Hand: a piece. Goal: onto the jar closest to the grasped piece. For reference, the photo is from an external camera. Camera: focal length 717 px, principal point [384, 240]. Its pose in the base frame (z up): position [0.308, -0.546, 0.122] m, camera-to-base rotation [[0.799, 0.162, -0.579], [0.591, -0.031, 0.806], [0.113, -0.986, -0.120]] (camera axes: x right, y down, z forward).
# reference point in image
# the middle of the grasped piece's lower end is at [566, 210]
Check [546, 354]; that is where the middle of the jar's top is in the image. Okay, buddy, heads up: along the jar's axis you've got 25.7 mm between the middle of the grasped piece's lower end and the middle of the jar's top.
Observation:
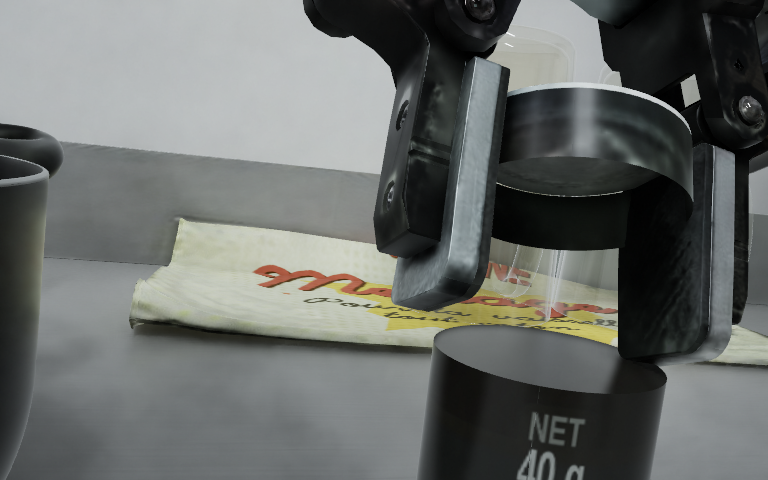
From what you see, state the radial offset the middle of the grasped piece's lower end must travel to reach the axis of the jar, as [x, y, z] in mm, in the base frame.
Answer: [0.2, 0.0, 0.0]

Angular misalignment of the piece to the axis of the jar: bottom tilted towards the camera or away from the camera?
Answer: Towards

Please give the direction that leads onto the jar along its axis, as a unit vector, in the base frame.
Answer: [0.00, 0.00, -1.00]

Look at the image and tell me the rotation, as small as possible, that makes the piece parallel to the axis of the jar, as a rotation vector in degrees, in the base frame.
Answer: [22, 14, 0]
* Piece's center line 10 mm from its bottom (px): [568, 158]
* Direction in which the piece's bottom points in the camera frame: [-0.13, 0.93, -0.34]
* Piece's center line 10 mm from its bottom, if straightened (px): [574, 152]
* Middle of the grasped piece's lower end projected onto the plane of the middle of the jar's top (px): [545, 353]
